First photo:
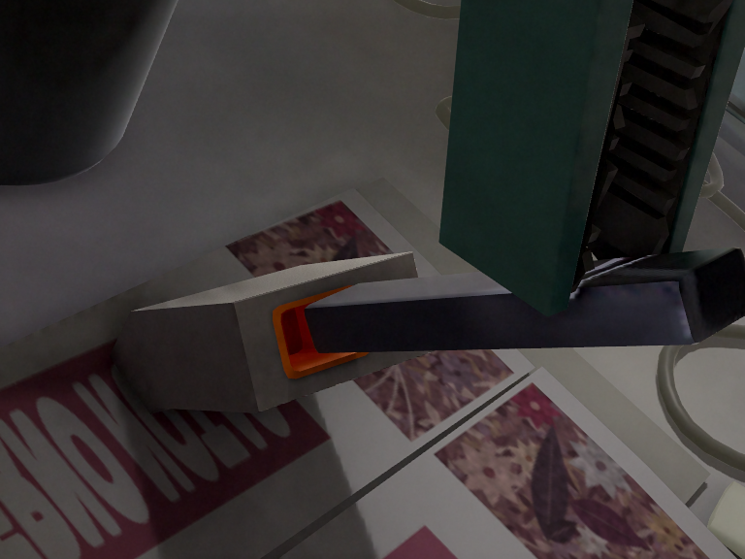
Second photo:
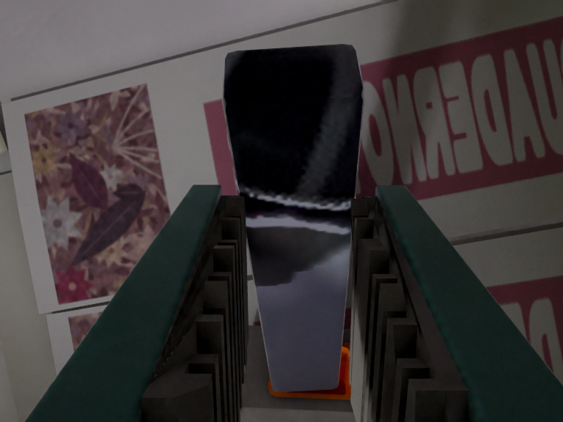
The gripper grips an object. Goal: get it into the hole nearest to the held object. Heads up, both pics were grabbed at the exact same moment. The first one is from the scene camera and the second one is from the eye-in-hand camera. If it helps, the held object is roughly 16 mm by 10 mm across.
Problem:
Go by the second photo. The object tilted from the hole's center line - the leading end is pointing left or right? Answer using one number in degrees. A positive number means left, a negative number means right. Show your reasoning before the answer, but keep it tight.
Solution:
Leading end at [304, 371]
50 mm back along its center line: [299, 262]
If it were straight, that would be at [303, 262]
The difference has a component of 3.5 px left
At about 5.83 px/mm, that's 3.5 / 5.83 = 0.6 mm
Its tail end leans asin(0.6 / 50) = 1° that way, so its leading end points right
=> -1
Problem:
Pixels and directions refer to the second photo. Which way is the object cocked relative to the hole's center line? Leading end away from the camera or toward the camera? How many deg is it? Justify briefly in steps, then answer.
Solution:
If it were straight, the object would be seen about 21° from end-on
It's seen about 21° from end-on
Its tail end leans 21 - 21 = 0°
=> 0°
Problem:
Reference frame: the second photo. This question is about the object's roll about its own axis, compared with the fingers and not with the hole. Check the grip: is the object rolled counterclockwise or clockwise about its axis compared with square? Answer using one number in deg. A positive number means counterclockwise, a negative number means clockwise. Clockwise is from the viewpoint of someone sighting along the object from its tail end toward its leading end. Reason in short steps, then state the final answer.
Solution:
Across its leading end, its midline runs from [271, 373] to [337, 369]
Square in the fingers, that would run from [271, 372] to [337, 371]
So it's rolled about 3° counterclockwise
=> 3
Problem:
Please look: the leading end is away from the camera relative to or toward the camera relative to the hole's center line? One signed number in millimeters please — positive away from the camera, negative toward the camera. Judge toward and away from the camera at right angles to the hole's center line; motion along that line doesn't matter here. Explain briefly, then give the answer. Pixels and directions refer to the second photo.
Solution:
The second photo: leading end at [304, 371], hole at [313, 368]
The first photo: leading end at [338, 318], hole at [323, 331]
Let g be the gap along the axis, d the offset away from the second photo's camera, and s the offset to the right in the second photo
s ≈ -2.2 mm
In the second photo it looks -0.8 mm out along the axis: 0.37 g + 0.93 d + 0.02 s = -0.8
In the first photo it looks 3.1 mm out along the axis: 0.56 g + 0.19 d - 0.8 s = 3.1
Solving: g = 3.1 mm, d = -2.0 mm
=> -2.0
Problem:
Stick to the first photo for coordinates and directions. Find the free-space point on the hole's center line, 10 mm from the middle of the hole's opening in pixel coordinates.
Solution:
[352, 329]
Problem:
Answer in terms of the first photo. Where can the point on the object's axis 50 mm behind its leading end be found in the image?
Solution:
[514, 307]
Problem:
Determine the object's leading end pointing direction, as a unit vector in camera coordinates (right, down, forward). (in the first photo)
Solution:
[-0.60, 0.06, 0.80]
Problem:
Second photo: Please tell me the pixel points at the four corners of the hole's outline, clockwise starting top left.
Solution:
[278, 344], [350, 346], [351, 395], [275, 391]
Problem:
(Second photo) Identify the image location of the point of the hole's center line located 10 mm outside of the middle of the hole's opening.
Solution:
[313, 352]
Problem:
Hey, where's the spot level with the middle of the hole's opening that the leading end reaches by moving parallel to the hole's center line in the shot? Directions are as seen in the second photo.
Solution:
[304, 376]
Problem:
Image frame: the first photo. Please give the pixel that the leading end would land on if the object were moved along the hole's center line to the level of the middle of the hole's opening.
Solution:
[329, 318]
